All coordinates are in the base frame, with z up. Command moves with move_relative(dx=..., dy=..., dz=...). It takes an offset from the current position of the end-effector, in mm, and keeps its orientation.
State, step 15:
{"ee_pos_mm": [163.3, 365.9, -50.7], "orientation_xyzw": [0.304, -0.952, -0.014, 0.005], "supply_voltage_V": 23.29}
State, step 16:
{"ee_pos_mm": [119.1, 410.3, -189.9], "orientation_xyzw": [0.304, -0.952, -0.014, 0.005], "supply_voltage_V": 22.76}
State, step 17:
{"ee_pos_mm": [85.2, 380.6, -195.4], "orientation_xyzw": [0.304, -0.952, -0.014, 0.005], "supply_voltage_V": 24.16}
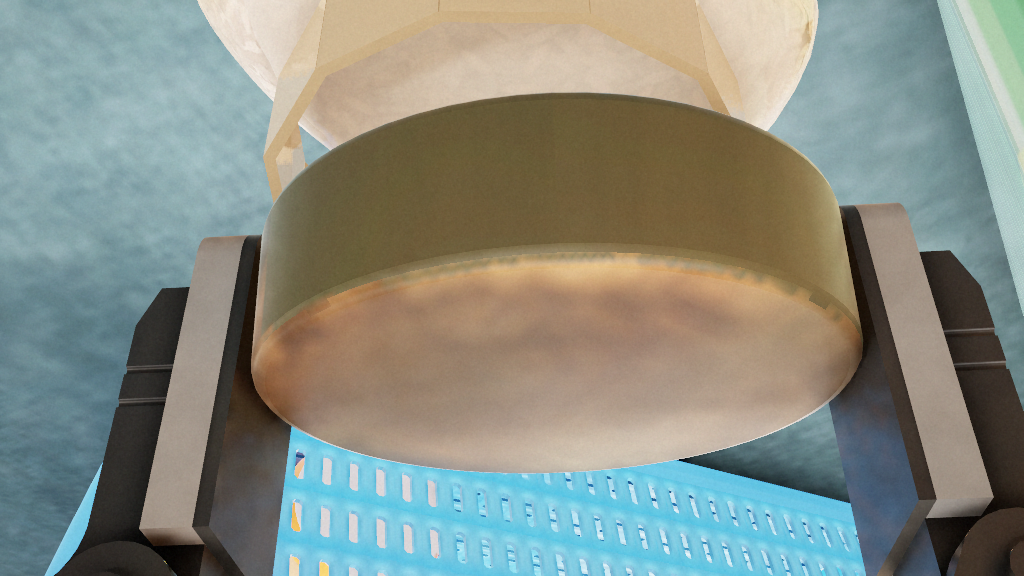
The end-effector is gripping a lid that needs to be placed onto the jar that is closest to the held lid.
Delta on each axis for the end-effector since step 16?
[-33.9, -29.7, -5.5]
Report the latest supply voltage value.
24.16 V
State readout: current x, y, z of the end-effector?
[85.2, 380.6, -195.4]
